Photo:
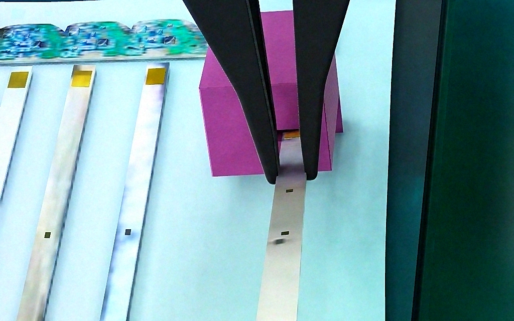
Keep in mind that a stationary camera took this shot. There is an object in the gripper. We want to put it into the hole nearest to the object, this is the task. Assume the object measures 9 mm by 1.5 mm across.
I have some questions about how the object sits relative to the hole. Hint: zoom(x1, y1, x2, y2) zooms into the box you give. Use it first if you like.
zoom(230, 90, 340, 200)
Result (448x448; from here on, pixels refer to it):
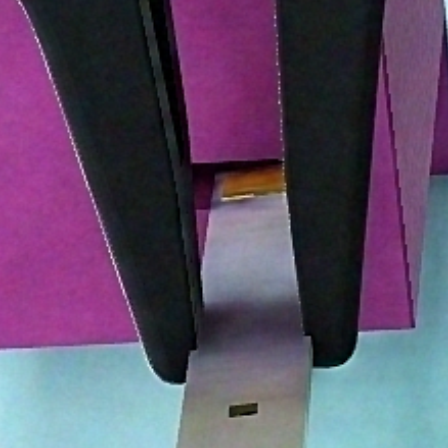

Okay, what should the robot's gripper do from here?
Swing the object's rear end 20.5° away from the camera, pivoting on its leading end. Twist it 2.8° clockwise, as seen from its rear end. Shift the object 3.9 mm left and 3.7 mm away from the camera. Then push it straight in.

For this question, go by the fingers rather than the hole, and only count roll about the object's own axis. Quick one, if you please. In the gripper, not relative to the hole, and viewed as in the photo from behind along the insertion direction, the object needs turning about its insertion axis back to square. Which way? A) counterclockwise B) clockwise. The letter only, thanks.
B

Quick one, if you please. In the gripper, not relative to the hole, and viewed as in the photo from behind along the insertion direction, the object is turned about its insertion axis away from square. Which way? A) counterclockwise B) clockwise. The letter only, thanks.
A

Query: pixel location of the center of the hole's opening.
(221, 185)

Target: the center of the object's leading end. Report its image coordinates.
(270, 172)

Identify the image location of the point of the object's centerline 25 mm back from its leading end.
(263, 231)

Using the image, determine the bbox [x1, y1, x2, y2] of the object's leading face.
[215, 158, 324, 187]

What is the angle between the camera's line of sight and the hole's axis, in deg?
31.6

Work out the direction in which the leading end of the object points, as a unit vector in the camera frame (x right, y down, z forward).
[0.04, -0.20, 0.98]

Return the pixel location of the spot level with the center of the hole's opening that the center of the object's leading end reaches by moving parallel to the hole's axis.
(272, 154)

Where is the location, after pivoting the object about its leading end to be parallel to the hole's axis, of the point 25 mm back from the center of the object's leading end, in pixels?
(249, 332)
